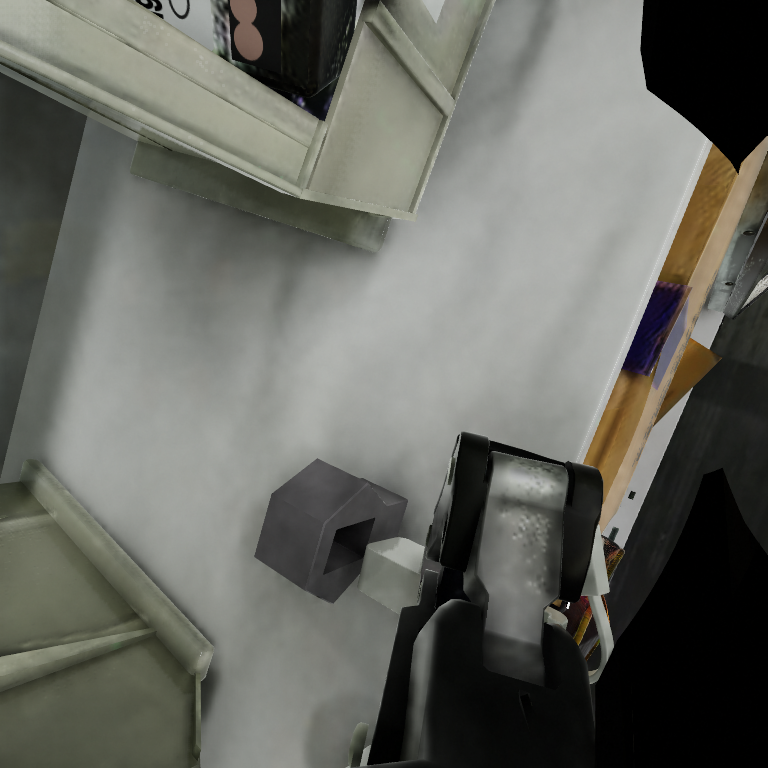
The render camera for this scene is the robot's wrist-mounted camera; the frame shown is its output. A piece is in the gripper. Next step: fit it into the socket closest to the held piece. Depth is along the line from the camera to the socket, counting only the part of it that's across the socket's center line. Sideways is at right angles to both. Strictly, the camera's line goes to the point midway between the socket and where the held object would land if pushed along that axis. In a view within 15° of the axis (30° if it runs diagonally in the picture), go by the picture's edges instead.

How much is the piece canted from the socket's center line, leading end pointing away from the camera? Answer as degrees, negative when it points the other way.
9
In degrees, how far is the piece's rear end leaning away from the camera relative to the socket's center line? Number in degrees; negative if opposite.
-9
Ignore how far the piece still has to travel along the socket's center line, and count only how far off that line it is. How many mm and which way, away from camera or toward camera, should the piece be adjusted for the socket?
13 mm toward the camera.
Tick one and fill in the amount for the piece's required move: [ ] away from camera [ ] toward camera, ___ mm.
Toward camera, 13 mm
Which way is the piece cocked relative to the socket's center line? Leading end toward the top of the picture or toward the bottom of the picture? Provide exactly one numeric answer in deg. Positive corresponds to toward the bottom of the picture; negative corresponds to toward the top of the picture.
1
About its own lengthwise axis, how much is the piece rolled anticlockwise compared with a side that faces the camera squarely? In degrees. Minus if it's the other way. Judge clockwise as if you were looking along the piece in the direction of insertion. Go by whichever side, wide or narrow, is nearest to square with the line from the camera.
25
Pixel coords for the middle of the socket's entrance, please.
(350, 544)
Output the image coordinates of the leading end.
(377, 559)
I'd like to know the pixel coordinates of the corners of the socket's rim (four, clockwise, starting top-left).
(336, 529), (375, 517), (363, 557), (322, 575)
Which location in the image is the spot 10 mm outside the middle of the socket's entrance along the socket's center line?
(372, 556)
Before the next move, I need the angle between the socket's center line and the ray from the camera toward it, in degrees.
64
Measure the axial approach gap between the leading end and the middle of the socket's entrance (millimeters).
7
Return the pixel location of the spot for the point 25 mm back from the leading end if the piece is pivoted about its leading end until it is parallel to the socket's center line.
(434, 591)
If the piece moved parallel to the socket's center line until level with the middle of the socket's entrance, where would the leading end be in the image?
(363, 551)
